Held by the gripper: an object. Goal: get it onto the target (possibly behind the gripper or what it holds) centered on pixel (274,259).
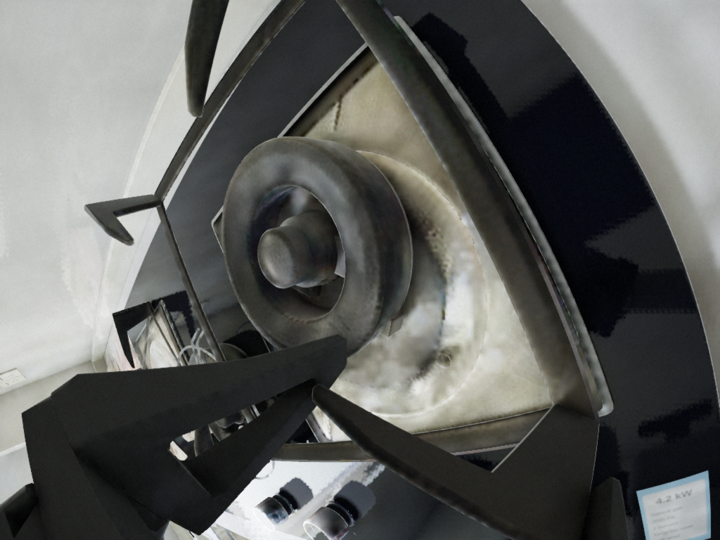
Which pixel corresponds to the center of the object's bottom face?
[281, 266]
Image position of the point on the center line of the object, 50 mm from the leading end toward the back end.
[193, 293]
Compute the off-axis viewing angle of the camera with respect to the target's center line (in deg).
52 deg
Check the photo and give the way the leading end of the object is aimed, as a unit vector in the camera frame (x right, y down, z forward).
[0.58, -0.23, 0.78]
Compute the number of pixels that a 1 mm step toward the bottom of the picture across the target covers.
1.9
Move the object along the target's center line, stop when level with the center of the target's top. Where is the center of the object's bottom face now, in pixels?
[286, 265]
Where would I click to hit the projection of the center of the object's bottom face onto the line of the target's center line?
[268, 261]
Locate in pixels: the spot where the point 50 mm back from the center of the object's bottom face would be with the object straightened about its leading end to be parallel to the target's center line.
[192, 294]
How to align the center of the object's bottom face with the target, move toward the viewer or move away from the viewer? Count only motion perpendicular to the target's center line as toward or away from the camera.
Away
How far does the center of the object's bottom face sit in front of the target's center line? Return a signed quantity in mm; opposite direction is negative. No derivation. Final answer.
8.6
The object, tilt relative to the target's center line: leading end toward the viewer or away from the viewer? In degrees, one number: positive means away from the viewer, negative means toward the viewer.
1
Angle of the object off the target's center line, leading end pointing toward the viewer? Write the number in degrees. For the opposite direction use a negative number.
-1
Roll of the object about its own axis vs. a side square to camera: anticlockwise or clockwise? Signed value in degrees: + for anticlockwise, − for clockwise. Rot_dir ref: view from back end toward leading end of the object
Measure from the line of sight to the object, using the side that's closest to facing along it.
13
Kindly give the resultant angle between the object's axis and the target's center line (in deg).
1 deg
